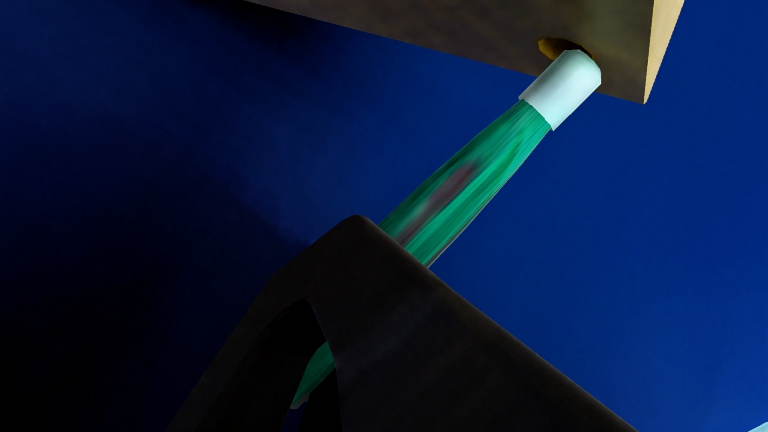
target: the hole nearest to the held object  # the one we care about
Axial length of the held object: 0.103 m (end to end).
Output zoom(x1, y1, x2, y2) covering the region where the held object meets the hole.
zoom(398, 0, 768, 370)
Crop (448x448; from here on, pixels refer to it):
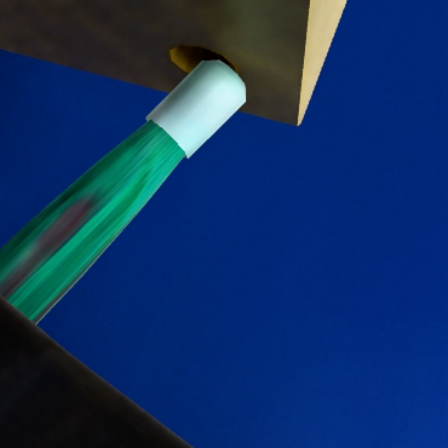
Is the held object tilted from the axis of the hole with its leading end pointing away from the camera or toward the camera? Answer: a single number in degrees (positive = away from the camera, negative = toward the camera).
-10
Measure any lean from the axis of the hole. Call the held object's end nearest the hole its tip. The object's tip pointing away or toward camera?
toward
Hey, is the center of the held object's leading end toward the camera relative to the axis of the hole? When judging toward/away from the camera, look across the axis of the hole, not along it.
Yes
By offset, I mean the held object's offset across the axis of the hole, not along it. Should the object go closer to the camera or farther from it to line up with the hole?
Farther
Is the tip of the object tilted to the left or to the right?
The tip is tilted to the right.
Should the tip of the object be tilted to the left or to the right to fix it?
The tip should be tilted to the left.
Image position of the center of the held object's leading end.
(231, 72)
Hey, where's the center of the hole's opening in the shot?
(202, 63)
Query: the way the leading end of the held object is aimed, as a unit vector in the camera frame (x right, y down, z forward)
[0.70, -0.70, -0.10]
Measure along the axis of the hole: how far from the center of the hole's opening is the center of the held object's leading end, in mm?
1.9 mm
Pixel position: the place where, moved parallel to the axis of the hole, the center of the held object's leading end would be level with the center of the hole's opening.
(239, 54)
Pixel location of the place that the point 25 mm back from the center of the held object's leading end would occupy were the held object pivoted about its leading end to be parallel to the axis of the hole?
(133, 324)
